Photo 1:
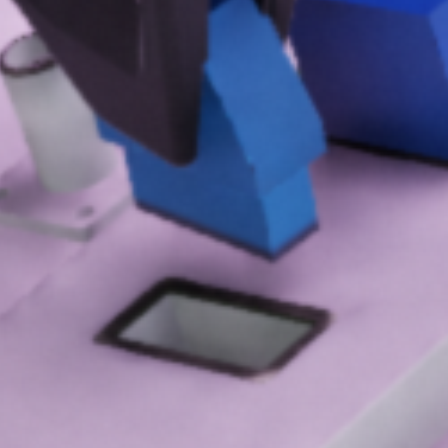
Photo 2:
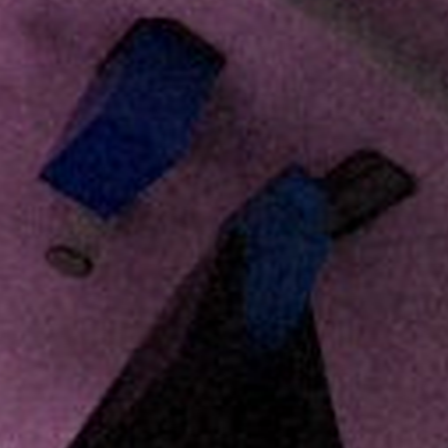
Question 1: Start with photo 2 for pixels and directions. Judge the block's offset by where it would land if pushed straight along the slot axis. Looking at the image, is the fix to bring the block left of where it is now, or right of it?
The fix is to bring it right.

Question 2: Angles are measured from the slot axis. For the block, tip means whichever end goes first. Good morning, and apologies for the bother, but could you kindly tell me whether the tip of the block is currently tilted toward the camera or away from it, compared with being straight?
Away

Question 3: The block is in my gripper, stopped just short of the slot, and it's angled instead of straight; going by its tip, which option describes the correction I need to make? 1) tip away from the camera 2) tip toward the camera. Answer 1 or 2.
2
